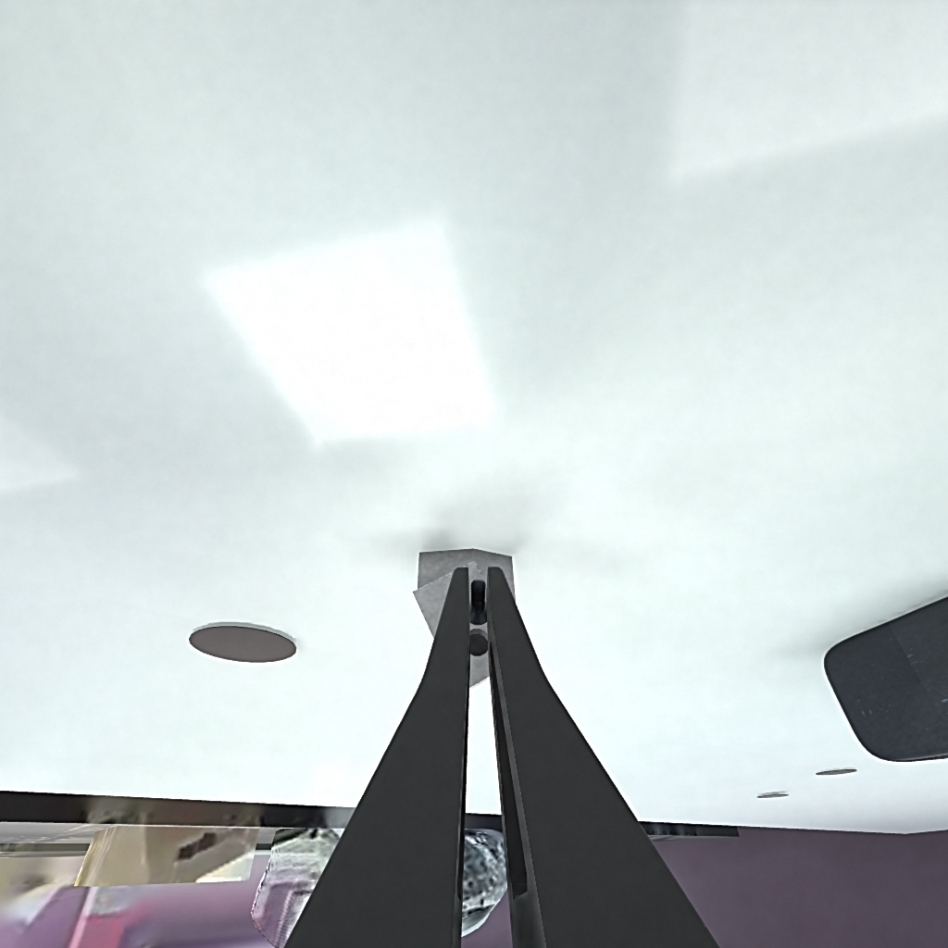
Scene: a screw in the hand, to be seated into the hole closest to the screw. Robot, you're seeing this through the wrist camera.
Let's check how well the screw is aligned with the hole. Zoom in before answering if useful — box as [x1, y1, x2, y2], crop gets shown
[430, 560, 550, 680]
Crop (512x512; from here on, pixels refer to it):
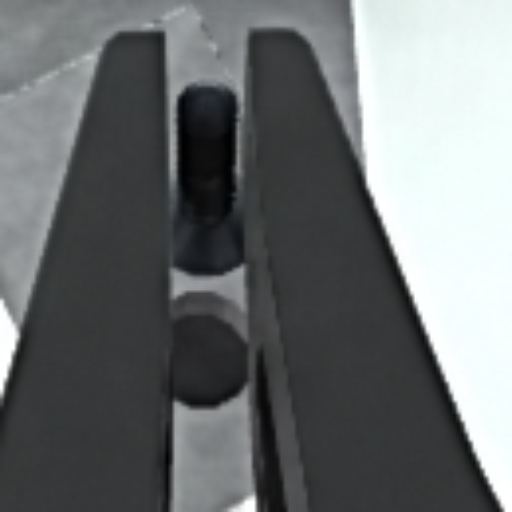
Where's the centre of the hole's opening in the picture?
[201, 349]
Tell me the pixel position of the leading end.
[204, 221]
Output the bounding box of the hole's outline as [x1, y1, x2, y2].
[145, 291, 257, 408]
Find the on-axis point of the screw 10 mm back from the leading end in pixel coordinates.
[206, 155]
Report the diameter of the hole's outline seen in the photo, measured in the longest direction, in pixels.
119
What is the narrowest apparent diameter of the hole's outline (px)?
111
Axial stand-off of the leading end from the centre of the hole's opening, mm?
Can't tell exactly from nearly end-on: probably 24 to 41 mm. A look from the side would settle it.
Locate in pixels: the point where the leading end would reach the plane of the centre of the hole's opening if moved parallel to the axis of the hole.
[196, 308]
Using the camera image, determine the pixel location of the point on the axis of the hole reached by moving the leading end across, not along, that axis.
[210, 271]
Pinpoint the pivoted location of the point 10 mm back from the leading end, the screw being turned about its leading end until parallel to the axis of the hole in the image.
[207, 188]
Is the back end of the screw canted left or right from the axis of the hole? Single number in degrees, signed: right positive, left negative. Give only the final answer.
0
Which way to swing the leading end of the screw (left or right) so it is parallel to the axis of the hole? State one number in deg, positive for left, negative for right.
0
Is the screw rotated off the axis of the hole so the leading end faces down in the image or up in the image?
down
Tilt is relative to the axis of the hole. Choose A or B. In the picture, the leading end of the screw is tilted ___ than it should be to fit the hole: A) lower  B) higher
A
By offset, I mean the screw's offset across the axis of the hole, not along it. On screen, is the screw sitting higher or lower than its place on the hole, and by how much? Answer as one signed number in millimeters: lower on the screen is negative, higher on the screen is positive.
+3.0 mm
